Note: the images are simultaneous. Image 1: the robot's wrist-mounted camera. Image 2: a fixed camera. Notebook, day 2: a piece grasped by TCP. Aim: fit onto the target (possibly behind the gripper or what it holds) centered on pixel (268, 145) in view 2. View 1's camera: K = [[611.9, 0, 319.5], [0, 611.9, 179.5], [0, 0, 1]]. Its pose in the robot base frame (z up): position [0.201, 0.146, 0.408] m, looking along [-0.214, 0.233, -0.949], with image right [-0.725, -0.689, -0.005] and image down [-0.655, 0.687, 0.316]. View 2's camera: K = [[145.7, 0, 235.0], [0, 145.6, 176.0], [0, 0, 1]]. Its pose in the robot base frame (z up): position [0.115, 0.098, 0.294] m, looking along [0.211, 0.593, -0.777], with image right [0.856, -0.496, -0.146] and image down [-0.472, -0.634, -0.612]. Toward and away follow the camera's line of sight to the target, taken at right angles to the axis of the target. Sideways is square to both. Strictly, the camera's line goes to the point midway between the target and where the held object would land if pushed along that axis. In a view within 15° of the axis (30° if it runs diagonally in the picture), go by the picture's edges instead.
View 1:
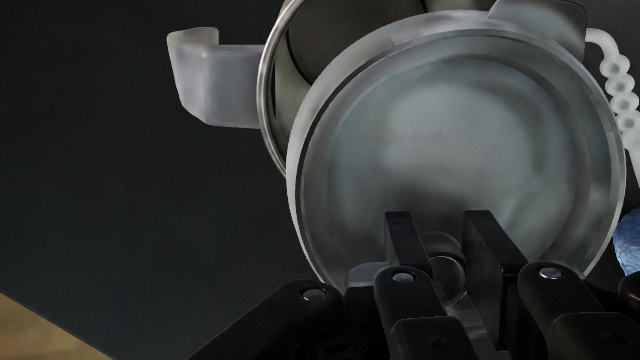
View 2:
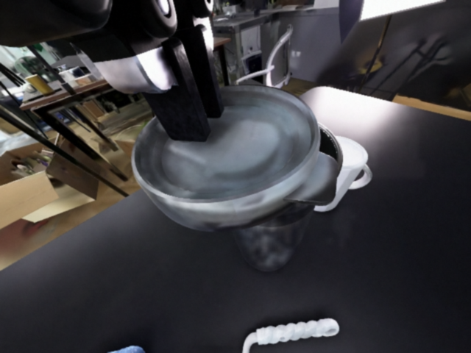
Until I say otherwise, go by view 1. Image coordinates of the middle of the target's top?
(398, 99)

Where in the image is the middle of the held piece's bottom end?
(444, 172)

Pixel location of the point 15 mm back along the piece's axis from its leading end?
(455, 189)

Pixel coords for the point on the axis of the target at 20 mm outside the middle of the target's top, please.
(406, 113)

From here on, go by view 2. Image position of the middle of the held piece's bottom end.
(228, 152)

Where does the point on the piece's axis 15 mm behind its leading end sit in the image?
(223, 131)

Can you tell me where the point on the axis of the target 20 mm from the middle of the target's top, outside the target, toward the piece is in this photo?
(269, 116)

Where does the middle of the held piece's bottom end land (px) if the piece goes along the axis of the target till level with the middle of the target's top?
(230, 158)

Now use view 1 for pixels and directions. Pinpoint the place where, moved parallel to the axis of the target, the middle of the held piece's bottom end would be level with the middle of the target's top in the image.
(441, 168)

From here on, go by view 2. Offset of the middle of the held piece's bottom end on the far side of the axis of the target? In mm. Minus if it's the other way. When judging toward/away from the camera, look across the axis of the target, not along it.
-7.3

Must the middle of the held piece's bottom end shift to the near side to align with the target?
No

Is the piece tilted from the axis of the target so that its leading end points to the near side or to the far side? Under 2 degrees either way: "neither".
neither
